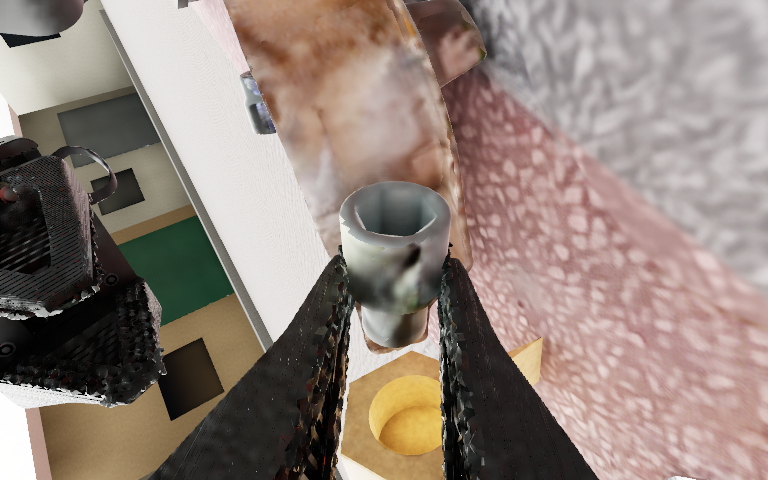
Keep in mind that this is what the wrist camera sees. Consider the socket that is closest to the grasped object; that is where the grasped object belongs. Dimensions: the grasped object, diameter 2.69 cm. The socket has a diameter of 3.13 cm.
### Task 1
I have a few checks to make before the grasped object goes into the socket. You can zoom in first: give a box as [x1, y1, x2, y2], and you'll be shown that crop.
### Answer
[120, 10, 590, 480]
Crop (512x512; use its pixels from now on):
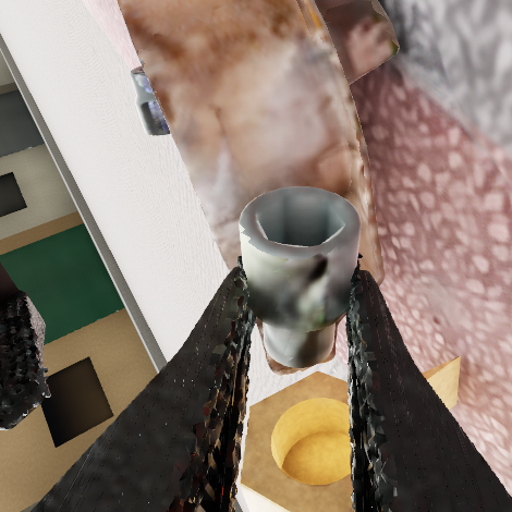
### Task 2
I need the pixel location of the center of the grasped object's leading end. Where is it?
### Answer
(298, 340)
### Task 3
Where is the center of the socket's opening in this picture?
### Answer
(318, 437)
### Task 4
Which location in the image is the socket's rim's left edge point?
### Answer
(271, 447)
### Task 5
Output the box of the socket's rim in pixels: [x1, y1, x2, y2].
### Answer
[270, 397, 367, 484]
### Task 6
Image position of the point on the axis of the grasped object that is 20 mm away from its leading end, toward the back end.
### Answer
(299, 290)
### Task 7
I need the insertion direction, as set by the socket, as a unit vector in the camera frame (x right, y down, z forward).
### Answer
[0.16, 0.82, 0.56]
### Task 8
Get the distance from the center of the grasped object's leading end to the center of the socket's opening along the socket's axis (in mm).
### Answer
42.5
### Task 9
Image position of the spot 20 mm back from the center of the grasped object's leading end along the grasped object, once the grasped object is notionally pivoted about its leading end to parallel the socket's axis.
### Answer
(287, 285)
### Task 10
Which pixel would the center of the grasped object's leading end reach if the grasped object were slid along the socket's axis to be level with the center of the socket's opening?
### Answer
(317, 431)
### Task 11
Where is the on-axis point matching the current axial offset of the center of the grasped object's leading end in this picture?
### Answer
(300, 346)
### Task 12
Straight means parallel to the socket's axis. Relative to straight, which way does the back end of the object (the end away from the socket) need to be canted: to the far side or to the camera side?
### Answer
Far side
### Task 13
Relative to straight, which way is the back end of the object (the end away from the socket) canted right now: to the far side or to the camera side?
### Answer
Camera side
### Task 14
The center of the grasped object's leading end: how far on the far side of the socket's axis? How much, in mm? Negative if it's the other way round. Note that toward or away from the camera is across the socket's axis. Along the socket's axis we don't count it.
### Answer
2.3
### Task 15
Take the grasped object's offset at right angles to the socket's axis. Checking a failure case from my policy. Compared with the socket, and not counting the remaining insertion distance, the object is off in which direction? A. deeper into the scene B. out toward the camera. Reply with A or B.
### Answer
A
